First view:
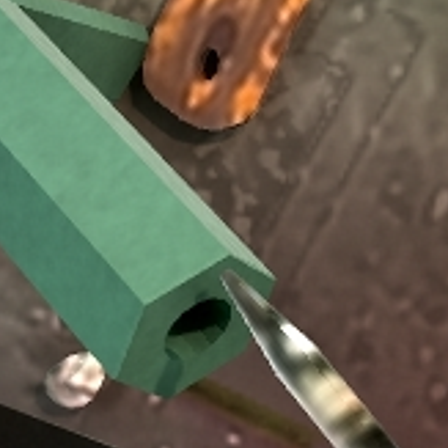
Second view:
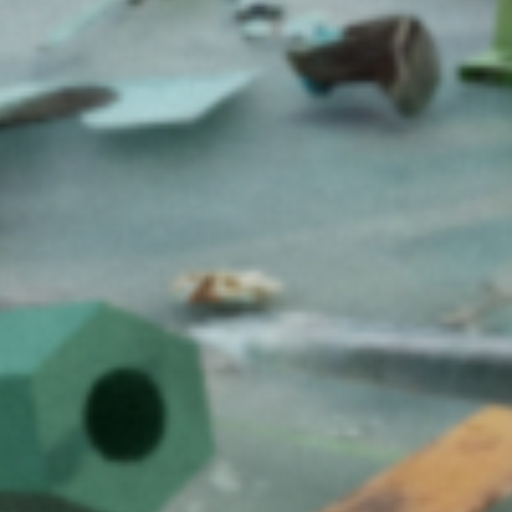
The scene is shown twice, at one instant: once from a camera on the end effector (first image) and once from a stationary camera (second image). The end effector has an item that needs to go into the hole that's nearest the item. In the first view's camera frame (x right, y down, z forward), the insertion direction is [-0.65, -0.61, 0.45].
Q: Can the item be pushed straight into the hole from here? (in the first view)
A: Not yet. Tilt the item's tail end 3° right and 7° towards the camera, pivoting on its leading end. Move the item 6.6 mm left and 8.7 mm away from the camera. Then guide it straight in.
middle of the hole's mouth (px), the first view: [197, 329]
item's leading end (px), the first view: [225, 273]
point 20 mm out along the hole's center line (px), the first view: [298, 441]
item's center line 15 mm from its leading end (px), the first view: [302, 368]
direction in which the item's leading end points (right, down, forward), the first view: [-0.63, -0.69, 0.36]
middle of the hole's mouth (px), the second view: [125, 416]
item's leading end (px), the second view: [197, 329]
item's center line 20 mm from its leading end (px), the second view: [305, 344]
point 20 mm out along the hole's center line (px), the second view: [240, 414]
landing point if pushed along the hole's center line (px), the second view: [184, 330]
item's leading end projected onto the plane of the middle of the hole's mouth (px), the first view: [214, 261]
